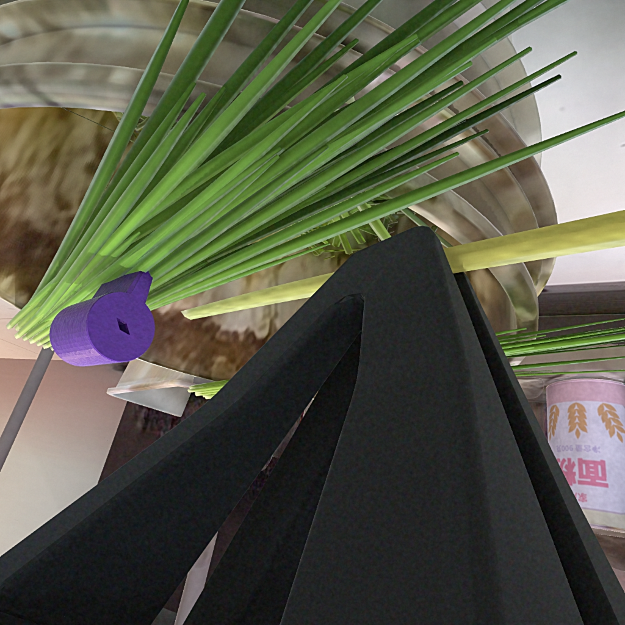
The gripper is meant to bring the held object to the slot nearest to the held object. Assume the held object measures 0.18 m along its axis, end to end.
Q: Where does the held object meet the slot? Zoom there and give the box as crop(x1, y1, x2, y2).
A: crop(50, 200, 280, 430)
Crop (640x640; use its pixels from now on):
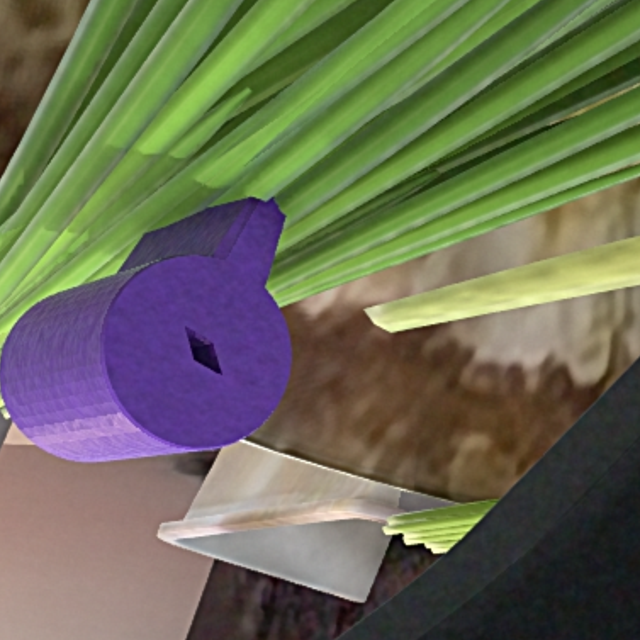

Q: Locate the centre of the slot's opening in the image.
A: (203, 350)

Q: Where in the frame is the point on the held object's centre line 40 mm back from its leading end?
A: (561, 287)

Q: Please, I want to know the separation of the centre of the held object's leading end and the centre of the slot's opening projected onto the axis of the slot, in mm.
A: 32.4 mm

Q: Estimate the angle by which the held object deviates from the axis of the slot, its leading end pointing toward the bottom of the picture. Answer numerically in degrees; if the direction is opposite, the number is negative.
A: -1

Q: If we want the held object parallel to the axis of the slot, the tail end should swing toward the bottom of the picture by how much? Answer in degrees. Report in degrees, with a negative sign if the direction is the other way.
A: -1

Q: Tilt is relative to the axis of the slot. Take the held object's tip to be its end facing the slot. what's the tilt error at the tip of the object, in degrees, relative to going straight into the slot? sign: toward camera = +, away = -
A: -11°

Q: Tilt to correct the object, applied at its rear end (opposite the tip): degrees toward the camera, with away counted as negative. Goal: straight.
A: -11°

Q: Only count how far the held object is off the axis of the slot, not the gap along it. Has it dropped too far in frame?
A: Yes

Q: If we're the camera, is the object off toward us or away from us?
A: away from us

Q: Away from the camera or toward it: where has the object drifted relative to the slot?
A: Away from it

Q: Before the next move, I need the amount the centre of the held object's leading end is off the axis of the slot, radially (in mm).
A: 3.1 mm
